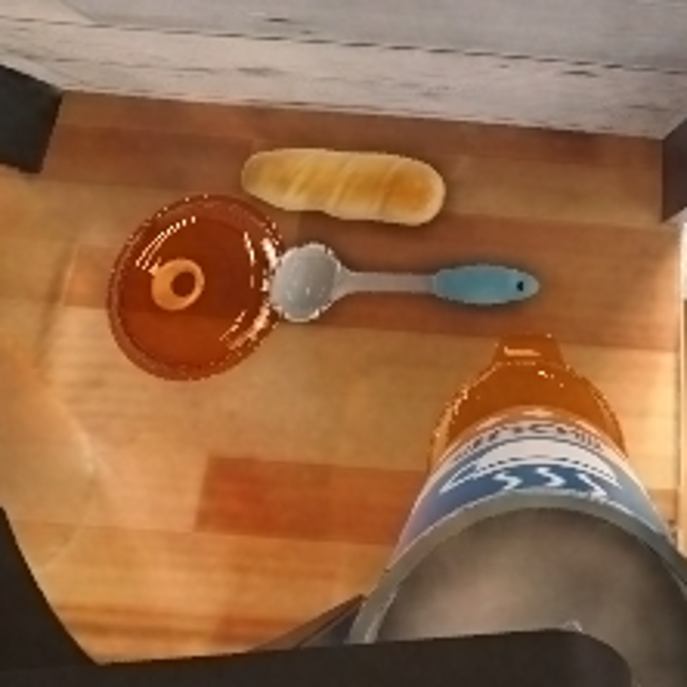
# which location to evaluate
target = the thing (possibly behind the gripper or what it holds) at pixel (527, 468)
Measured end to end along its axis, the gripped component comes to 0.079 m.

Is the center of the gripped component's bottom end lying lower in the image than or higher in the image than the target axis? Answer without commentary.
higher
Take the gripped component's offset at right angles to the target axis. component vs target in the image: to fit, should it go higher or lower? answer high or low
low
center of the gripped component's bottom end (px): (531, 538)
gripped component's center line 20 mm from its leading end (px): (533, 571)
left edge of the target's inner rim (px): (431, 469)
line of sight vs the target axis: 15°
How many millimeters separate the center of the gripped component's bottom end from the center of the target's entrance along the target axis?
Hard to tell from this far: probably 85 to 117 mm. A closer look would help.
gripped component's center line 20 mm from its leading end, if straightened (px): (533, 572)
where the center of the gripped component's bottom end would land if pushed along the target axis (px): (527, 439)
